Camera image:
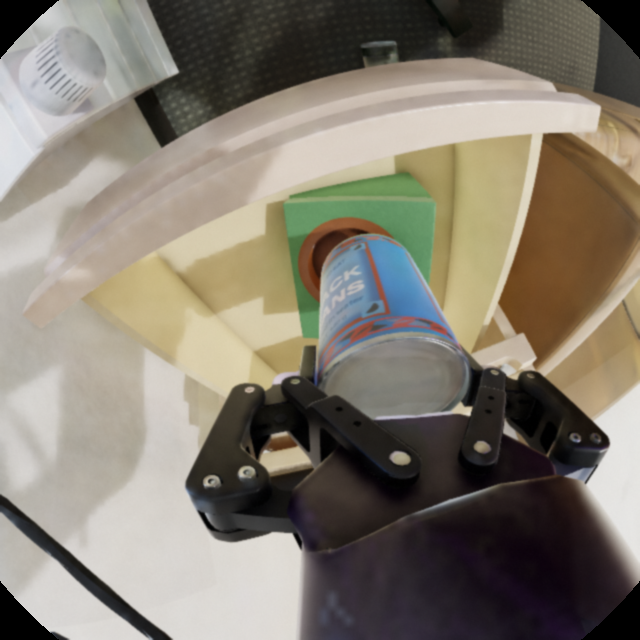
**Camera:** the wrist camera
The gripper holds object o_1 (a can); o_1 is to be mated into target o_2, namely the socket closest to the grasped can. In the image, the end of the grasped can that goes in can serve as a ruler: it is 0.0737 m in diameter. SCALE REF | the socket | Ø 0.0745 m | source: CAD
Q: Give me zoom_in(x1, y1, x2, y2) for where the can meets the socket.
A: zoom_in(200, 200, 480, 480)
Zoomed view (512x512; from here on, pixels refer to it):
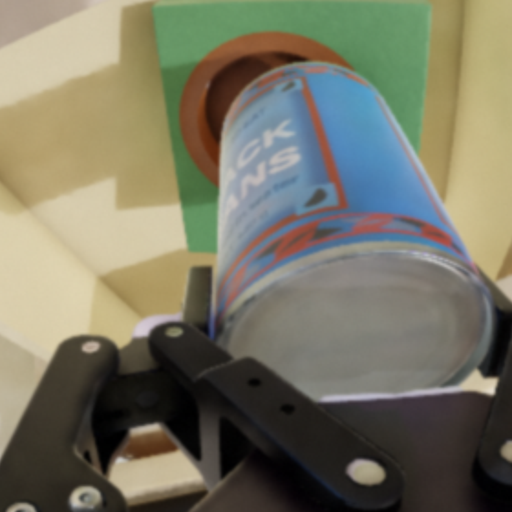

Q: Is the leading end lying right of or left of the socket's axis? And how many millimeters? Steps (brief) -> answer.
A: Leading end at (308, 142), socket at (275, 127)
Gap along the axis ≈ 22.5 mm
Pushed straight in, it lands at (310, 120)
Its miss has a component of 33.7 px right
Scale that way ≈ 2.16 px/mm
Offset = 33.7 / 2.16 = 15.6 mm
Answer: Right, 15.6 mm

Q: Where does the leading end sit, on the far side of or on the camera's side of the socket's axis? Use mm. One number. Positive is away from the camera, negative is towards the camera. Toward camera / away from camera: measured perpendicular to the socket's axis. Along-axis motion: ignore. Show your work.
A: Leading end at (308, 142), socket at (275, 127)
Gap along the axis ≈ 22.5 mm
Pushed straight in, it lands at (310, 120)
Its miss has a component of 13.4 px towards the camera
Scale that way ≈ 1.93 px/mm
Offset = 13.4 / 1.93 = 6.9 mm
Answer: -6.9
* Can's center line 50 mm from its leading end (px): (325, 213)
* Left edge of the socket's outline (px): (197, 113)
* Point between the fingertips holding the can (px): (329, 277)
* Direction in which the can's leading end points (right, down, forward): [0.02, -0.61, 0.79]
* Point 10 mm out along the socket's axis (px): (272, 136)
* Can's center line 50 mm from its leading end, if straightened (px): (299, 209)
